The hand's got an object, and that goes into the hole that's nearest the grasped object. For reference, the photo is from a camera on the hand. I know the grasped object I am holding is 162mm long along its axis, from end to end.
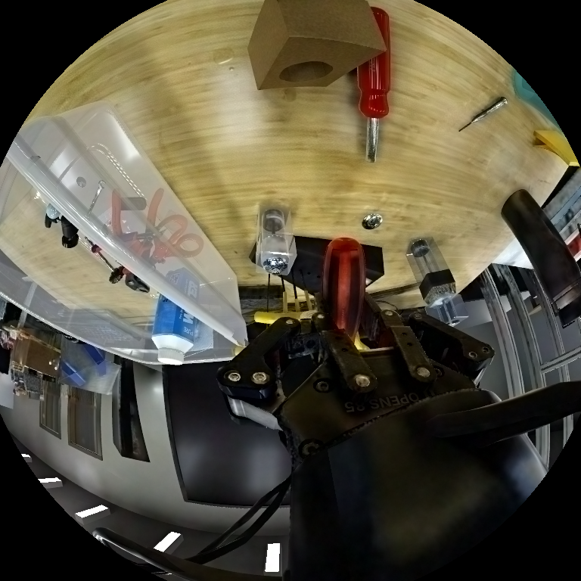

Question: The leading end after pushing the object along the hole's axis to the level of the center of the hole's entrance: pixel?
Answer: (315, 71)
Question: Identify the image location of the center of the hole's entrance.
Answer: (305, 72)
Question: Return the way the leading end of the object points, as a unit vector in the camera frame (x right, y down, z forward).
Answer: [-0.06, -0.91, -0.41]
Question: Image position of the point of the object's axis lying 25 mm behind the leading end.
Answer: (344, 274)
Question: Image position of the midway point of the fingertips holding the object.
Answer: (340, 304)
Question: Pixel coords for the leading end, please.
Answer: (344, 238)
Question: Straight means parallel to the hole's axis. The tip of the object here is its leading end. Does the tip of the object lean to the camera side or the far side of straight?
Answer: It leans to the far side, by 9°.
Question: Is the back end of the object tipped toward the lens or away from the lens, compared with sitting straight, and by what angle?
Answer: Toward the lens, 9°
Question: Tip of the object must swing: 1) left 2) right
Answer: 1
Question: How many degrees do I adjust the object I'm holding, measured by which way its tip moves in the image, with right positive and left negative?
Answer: -6°
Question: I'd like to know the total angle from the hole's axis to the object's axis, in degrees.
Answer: 11
